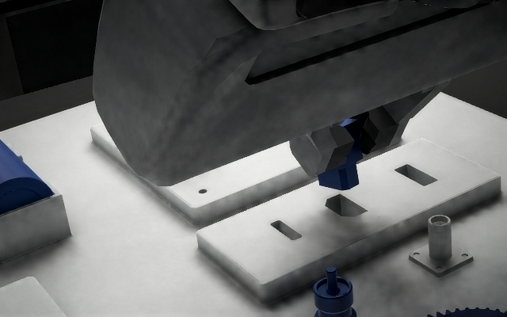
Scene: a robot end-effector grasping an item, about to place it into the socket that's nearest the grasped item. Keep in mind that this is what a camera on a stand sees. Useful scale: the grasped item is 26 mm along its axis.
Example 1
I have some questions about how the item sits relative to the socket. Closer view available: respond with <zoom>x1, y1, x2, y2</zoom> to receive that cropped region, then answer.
<zoom>300, 130, 400, 230</zoom>
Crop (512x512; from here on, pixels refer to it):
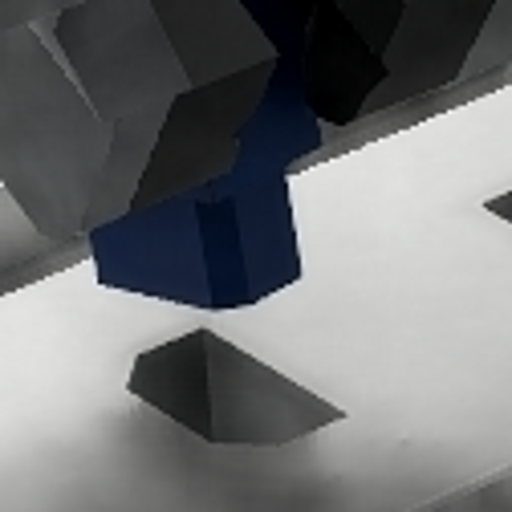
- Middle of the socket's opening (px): [222, 391]
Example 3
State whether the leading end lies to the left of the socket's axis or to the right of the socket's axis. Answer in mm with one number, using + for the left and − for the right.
1.7
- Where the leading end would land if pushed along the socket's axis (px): [200, 384]
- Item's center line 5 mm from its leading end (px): [180, 218]
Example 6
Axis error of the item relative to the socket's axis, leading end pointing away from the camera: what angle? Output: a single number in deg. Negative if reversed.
-7
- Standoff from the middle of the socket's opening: 9.4 mm
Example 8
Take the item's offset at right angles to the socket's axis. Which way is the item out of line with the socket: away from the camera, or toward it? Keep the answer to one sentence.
It is out of line away from the camera.
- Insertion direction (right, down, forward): [0.12, 0.88, 0.45]
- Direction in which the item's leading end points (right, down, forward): [0.18, 0.92, 0.34]
